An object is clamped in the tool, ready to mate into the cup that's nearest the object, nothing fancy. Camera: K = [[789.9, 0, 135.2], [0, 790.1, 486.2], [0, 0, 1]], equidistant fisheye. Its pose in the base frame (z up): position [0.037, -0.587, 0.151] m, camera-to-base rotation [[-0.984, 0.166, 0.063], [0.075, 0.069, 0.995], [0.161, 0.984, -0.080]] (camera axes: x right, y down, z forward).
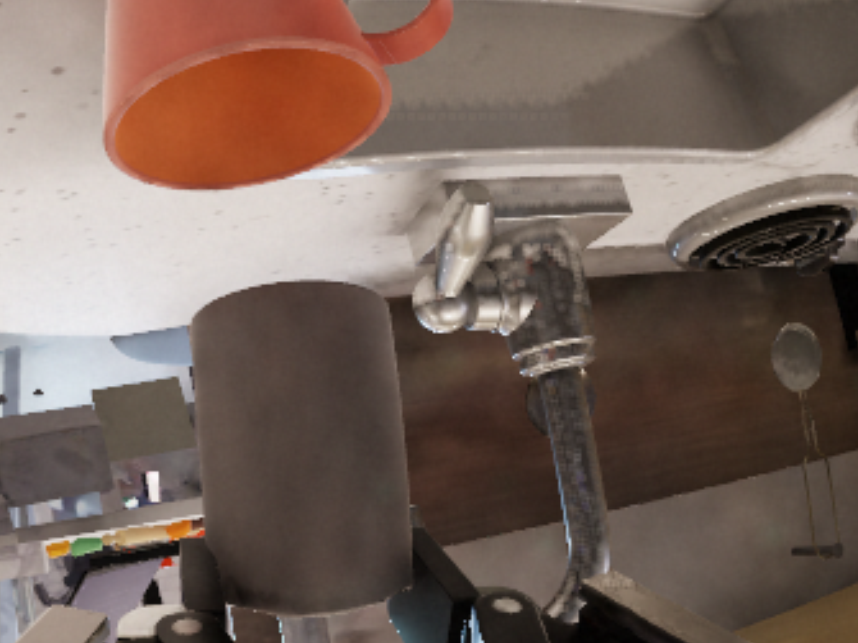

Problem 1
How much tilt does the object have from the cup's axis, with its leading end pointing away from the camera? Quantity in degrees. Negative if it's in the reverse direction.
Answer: 4.8

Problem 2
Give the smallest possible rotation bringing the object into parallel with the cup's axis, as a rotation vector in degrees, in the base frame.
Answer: [-4, -6, 0]

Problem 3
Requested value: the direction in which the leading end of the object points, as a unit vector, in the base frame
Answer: [-0.11, 0.07, -0.99]

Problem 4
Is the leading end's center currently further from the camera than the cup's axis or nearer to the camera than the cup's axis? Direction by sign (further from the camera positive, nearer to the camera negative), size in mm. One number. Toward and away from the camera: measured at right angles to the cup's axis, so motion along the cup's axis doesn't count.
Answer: 24.6

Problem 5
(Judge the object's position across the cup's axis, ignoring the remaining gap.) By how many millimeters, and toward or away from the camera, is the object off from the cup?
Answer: 24.6 mm away from the camera.

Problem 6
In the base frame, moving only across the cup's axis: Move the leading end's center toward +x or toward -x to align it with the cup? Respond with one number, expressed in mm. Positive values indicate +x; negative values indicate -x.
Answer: 3.2

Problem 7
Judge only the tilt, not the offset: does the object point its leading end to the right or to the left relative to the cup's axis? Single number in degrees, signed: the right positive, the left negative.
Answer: 5.3

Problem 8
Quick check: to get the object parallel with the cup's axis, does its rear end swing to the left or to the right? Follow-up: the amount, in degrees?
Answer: Right, 5.3 deg

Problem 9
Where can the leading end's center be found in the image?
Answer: (289, 316)

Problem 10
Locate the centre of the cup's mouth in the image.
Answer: (250, 127)

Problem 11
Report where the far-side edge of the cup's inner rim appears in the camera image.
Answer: (263, 181)

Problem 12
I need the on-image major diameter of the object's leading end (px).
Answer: 199 px

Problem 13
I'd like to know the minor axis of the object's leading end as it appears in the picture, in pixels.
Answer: 67 px

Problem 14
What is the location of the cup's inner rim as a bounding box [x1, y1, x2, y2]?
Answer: [115, 50, 381, 187]

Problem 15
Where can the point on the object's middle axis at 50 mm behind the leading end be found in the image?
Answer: (310, 550)

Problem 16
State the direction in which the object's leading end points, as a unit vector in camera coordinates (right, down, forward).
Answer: [-0.05, -0.99, 0.14]

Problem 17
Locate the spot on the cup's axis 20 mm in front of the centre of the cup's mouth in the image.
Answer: (272, 216)

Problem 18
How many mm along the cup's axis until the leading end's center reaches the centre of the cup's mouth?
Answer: 33.7 mm

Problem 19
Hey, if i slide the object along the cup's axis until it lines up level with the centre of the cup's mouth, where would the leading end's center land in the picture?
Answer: (257, 178)

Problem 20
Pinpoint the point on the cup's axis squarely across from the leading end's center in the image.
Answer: (287, 282)

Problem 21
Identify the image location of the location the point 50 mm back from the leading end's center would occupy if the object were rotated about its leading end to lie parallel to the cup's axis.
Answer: (332, 547)
